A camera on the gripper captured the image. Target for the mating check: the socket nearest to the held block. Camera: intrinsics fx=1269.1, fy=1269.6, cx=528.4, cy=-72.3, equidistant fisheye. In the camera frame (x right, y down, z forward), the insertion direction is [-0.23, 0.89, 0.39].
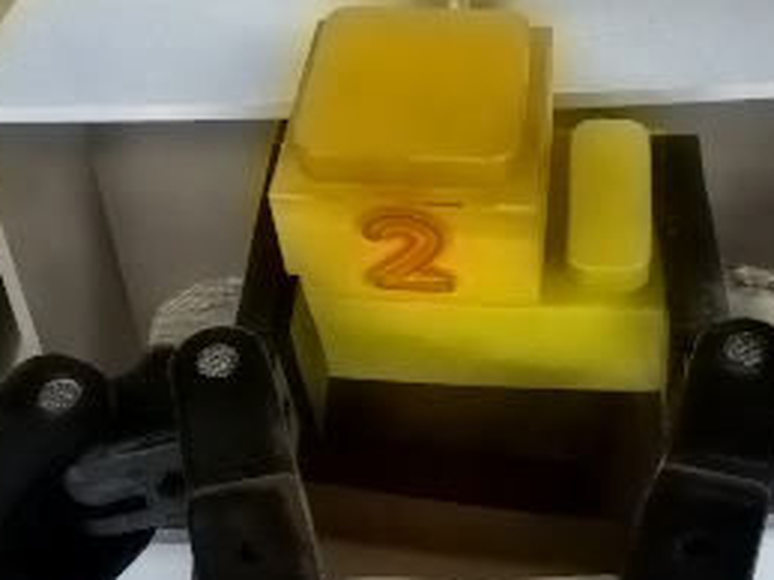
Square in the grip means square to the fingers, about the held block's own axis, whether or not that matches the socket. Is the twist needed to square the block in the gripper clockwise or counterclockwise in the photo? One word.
counterclockwise

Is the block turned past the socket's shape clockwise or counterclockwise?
clockwise

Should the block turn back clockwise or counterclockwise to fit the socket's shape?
counterclockwise

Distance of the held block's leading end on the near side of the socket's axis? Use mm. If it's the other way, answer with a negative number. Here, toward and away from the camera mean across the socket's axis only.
-9.8

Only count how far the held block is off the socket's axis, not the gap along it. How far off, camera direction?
9.8 mm too far from the camera.

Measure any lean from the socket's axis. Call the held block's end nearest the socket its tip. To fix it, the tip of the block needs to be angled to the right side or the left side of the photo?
It needs to be angled to the left side.

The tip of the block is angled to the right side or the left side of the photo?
It is angled to the right side.

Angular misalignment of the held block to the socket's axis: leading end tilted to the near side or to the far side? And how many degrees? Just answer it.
15.1° to the far side

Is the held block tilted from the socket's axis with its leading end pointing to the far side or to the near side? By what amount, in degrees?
15.1° to the far side
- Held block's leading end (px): [493, 295]
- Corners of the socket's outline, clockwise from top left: [314, 312], [629, 358], [654, 524], [292, 479]
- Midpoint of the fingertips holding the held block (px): [491, 179]
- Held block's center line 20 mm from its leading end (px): [487, 205]
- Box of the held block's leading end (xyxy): [312, 206, 660, 392]
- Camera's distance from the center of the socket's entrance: 18.7 cm
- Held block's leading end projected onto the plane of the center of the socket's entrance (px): [472, 368]
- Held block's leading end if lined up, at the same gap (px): [498, 343]
